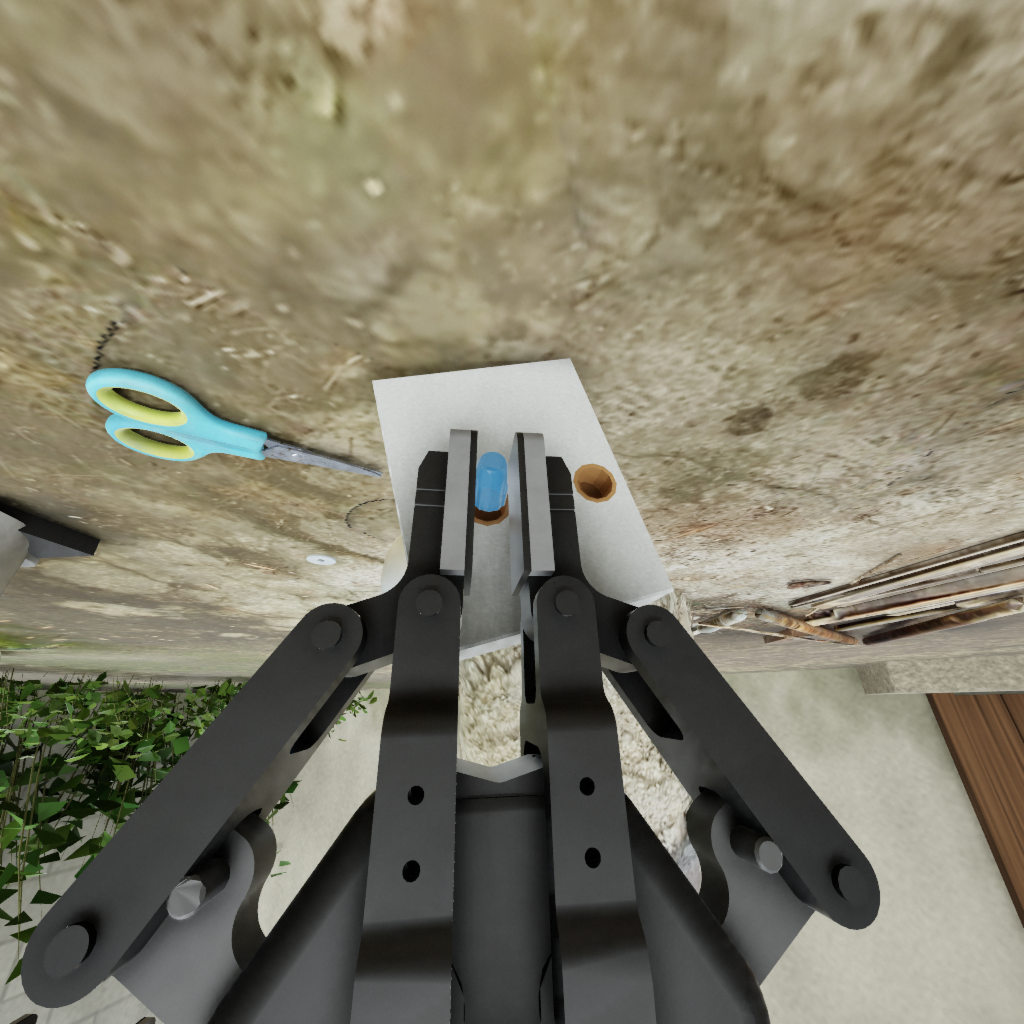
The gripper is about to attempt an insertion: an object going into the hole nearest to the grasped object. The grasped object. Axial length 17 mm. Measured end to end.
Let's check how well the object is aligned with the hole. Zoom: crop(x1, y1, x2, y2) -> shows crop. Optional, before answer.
crop(450, 450, 550, 550)
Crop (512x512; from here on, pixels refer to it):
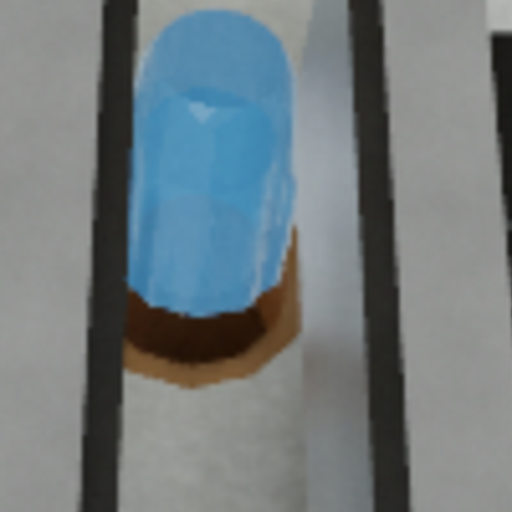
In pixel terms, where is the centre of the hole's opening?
(191, 275)
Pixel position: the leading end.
(196, 245)
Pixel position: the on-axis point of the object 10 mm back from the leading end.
(209, 140)
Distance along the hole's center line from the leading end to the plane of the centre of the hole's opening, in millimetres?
3 mm
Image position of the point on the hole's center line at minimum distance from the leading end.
(195, 253)
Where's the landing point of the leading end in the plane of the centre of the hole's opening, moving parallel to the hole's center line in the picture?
(192, 266)
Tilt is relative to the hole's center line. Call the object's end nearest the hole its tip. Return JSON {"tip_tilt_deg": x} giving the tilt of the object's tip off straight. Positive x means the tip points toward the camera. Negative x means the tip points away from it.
{"tip_tilt_deg": 9}
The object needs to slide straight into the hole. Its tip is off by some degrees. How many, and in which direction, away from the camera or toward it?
9 degrees, toward the camera.
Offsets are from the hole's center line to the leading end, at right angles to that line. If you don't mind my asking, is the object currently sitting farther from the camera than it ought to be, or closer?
farther
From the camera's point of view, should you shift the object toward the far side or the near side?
The near side
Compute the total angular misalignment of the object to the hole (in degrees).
9
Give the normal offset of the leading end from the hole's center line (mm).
1
